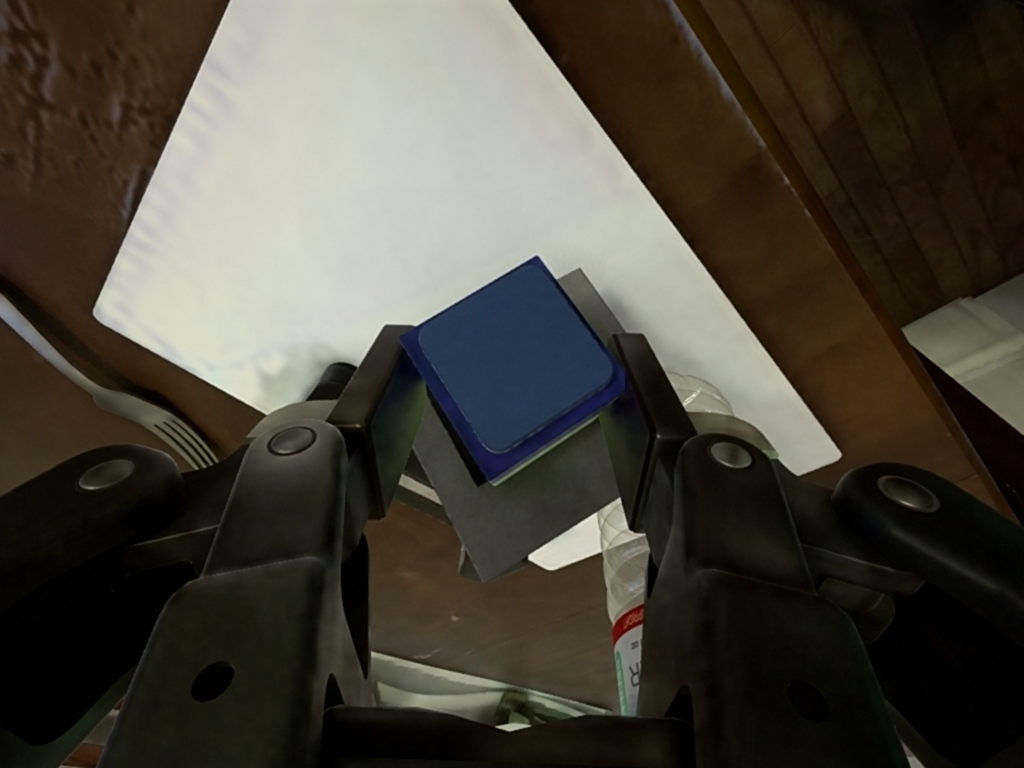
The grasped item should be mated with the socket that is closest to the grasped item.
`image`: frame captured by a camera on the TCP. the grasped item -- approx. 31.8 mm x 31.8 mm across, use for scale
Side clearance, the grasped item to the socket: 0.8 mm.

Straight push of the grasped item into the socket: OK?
No. Swing the grasped item's rear end 3 deg up in the image, pivoting on its leading end. Roll it 3 deg clockwise, as seen from its rear end. Move the grasped item 3.2 mm left and 0.6 mm up in the image. Then guide it straight in.
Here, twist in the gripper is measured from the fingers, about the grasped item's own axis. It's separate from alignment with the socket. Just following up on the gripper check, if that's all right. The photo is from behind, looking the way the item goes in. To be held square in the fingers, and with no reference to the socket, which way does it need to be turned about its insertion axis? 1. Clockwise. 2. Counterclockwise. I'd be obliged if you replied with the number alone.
1
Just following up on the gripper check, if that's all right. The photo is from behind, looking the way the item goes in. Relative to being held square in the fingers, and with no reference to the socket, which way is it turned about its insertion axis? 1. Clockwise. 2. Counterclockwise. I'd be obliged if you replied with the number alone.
2
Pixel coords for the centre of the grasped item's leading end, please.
x=512, y=402
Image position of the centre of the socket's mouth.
x=500, y=402
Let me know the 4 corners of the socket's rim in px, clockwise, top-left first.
x=417, y=380, x=521, y=325, x=584, y=423, x=476, y=487
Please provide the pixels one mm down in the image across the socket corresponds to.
3.6
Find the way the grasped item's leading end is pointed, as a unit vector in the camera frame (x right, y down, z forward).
[-0.01, 0.25, 0.97]
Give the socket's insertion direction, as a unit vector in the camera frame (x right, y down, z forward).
[-0.02, 0.29, 0.96]
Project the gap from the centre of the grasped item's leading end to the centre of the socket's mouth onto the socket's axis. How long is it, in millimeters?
Can't tell exactly from nearly end-on: roughly 0 to 5 mm. A side view would help.
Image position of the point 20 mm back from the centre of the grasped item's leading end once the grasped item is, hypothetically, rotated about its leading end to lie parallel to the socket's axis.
x=514, y=380
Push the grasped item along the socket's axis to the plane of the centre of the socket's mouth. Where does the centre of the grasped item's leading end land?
x=512, y=404
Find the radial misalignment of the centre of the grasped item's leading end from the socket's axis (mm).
3.3
